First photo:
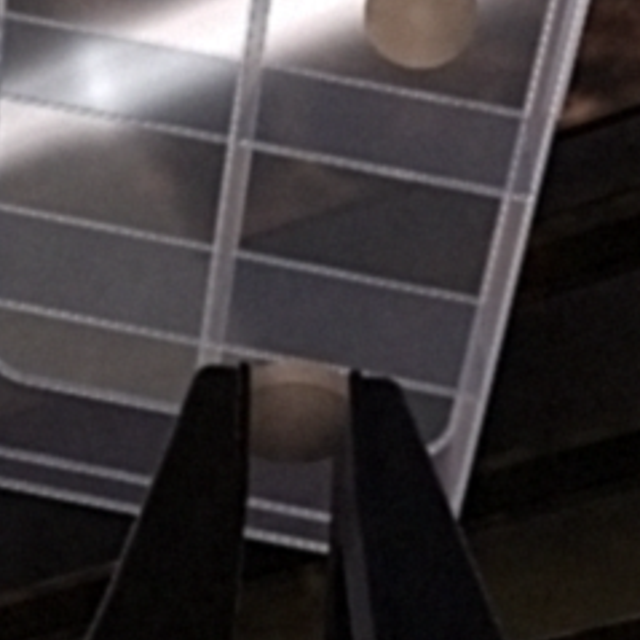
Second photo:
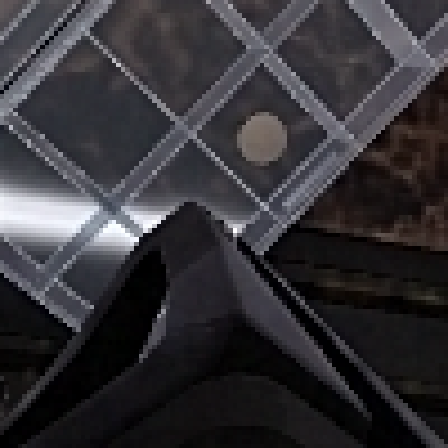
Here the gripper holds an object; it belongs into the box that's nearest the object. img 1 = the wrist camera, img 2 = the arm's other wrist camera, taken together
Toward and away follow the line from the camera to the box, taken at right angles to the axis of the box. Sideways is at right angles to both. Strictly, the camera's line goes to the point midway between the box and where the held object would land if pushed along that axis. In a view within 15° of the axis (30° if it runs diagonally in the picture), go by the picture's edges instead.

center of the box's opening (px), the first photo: (361, 273)
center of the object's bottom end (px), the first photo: (294, 391)
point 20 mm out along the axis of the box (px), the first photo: (340, 383)
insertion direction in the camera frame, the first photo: [0.12, -0.45, 0.88]
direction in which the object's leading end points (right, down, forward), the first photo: [0.00, -0.69, 0.72]
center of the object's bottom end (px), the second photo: (203, 237)
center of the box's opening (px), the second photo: (202, 222)
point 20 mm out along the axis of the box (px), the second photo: (217, 246)
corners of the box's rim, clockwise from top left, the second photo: (191, 137), (284, 226), (212, 300), (115, 217)
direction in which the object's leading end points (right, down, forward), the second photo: [-0.14, -0.58, 0.81]
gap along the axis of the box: 22.1 mm
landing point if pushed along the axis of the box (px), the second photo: (188, 211)
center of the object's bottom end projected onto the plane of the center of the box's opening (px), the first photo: (322, 269)

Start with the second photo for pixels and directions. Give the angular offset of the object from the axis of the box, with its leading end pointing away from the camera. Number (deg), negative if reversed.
-13.4

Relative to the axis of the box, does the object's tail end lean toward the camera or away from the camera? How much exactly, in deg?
away, 13.4°

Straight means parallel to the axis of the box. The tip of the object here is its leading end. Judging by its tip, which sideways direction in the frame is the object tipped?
Right

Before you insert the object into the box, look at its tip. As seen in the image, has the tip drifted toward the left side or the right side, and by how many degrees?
The right side, 12.0 degrees

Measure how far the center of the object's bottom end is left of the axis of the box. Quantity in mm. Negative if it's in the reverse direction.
1.5

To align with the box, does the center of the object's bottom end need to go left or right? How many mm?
right, 1.5 mm

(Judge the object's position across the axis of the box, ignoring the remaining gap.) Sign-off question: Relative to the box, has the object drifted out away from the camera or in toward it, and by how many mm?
In toward the camera, 3.8 mm

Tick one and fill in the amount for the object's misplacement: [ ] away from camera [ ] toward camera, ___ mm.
Toward camera, 3.8 mm
